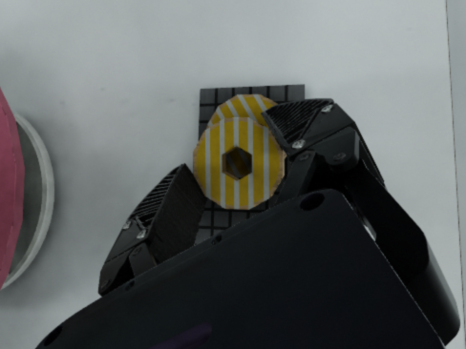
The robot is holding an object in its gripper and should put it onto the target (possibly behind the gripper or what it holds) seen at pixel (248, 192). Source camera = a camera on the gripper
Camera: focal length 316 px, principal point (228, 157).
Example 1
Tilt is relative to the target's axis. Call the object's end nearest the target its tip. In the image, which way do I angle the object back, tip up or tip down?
Tip down

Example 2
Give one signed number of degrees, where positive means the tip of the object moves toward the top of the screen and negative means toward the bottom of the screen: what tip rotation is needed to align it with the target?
-8

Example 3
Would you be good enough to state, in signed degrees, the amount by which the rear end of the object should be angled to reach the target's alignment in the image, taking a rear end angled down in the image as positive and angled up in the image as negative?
-8°

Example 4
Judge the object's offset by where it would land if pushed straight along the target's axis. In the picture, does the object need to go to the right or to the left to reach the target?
It needs to go to the right.

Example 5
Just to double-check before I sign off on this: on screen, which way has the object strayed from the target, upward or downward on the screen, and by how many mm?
Upward, 18 mm
